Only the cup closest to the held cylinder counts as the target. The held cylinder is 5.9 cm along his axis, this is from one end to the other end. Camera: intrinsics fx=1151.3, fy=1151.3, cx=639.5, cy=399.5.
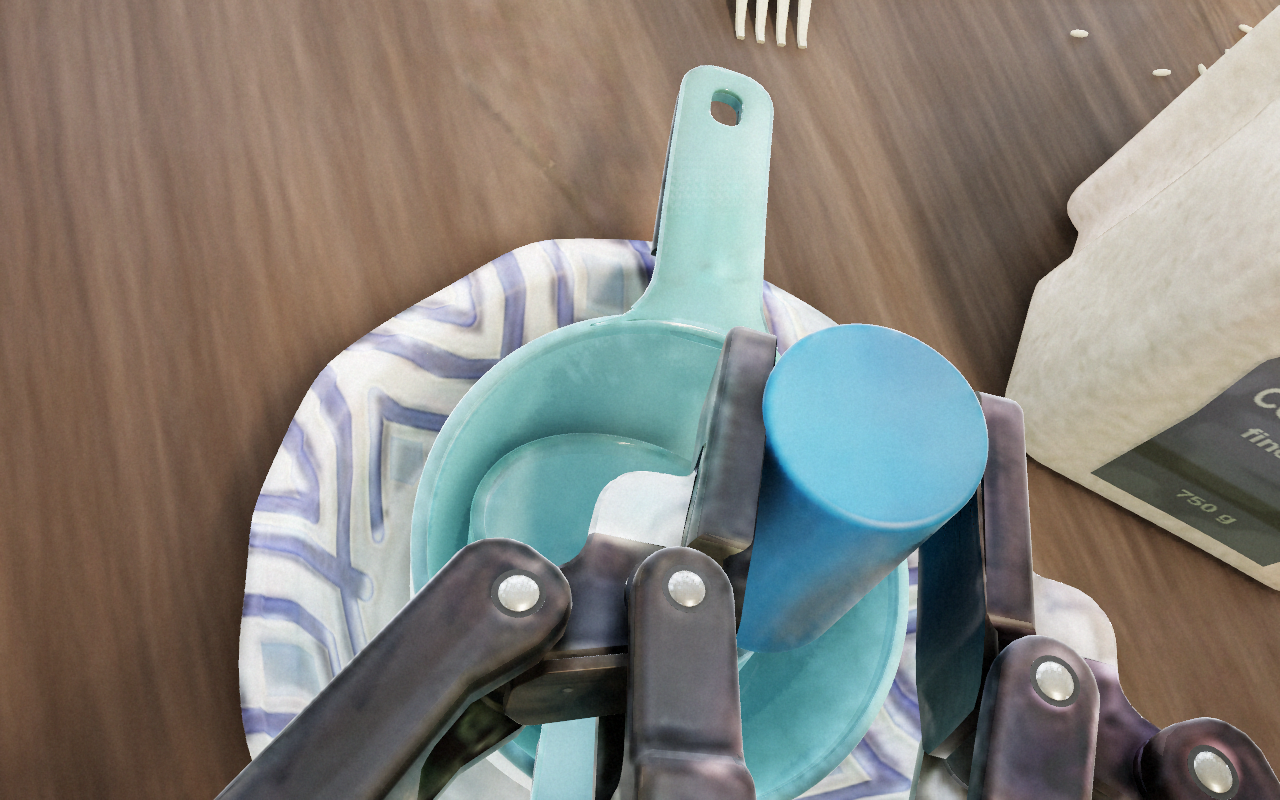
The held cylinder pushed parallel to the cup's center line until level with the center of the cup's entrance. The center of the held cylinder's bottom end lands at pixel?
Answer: (756,572)
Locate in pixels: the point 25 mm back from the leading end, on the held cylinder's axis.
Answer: (803,516)
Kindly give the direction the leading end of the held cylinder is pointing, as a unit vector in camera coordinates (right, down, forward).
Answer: [-0.17, 0.46, 0.87]
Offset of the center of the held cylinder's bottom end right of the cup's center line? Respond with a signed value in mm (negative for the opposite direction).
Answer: 14.7
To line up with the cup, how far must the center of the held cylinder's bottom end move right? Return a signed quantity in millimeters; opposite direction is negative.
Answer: -14.7
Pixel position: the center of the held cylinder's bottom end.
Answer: (761,569)
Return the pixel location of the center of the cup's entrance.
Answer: (676,548)
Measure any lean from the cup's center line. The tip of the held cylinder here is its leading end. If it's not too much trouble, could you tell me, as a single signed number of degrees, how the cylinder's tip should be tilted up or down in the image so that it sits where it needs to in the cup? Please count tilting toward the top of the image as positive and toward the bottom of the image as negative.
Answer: +4.5°
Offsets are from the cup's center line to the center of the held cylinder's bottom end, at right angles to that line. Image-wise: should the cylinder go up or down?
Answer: Up
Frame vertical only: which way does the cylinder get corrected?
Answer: Toward the top
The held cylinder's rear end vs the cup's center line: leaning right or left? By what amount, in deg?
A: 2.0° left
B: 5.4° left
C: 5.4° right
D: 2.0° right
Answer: B
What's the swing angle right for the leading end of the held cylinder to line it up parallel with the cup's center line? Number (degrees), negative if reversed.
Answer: -5.4
